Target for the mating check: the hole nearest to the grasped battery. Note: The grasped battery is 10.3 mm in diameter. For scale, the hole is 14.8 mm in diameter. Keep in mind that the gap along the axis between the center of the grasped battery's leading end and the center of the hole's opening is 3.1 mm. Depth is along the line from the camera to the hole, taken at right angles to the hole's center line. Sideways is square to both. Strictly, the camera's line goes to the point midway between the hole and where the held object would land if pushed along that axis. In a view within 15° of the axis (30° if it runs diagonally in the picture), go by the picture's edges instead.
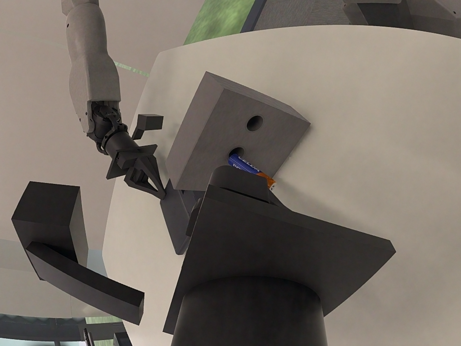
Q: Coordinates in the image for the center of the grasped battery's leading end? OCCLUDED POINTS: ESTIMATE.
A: [232, 158]
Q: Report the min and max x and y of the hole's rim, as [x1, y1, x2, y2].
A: [228, 147, 244, 161]
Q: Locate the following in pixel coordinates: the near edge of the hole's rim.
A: [233, 149]
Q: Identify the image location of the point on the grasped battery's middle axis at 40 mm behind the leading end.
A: [269, 184]
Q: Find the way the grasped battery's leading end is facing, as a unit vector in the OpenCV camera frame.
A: [-0.69, -0.52, 0.51]
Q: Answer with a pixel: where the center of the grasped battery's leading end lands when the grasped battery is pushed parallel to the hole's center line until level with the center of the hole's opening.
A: [230, 156]
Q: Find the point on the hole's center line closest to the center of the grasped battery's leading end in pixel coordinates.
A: [238, 156]
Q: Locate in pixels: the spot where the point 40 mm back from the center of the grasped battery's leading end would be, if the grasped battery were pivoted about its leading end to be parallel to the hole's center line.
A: [254, 193]
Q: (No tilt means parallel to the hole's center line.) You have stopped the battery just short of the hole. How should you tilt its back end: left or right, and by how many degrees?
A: Left, 18°
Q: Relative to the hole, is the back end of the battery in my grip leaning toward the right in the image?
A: Yes
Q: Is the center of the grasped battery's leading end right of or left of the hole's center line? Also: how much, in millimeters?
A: Left, 5.2 mm
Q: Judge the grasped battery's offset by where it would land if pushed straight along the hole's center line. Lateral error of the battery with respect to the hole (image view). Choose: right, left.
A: Left
